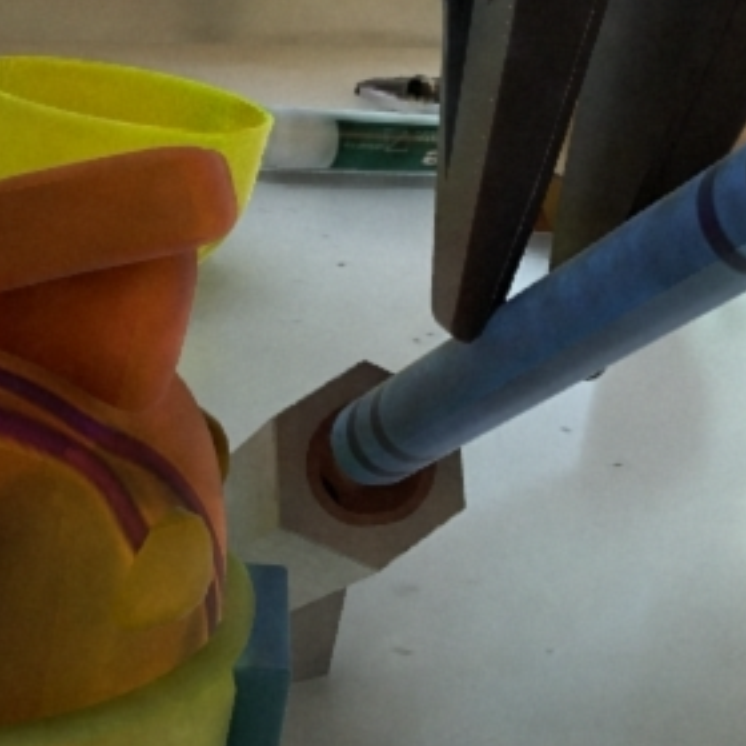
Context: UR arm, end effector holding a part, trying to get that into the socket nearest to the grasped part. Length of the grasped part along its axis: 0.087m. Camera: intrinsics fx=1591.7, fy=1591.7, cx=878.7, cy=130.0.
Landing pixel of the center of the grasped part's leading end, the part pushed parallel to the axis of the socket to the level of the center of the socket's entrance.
[365, 448]
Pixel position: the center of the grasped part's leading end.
[374, 442]
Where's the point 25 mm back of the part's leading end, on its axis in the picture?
[492, 371]
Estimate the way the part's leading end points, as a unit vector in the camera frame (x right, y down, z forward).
[-0.62, 0.37, 0.69]
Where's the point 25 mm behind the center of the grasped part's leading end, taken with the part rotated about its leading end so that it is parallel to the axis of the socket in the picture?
[455, 386]
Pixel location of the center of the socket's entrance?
[372, 462]
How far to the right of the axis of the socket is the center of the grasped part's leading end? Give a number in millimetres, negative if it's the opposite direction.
-0.9
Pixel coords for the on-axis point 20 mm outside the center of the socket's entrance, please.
[434, 422]
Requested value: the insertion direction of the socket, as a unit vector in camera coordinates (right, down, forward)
[-0.52, 0.34, 0.79]
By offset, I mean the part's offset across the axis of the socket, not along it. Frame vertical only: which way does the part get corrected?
Toward the bottom
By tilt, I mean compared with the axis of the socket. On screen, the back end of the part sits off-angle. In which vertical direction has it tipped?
Up
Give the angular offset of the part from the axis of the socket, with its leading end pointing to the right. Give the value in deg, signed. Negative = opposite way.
-7
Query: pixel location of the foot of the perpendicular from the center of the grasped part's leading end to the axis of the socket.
[381, 456]
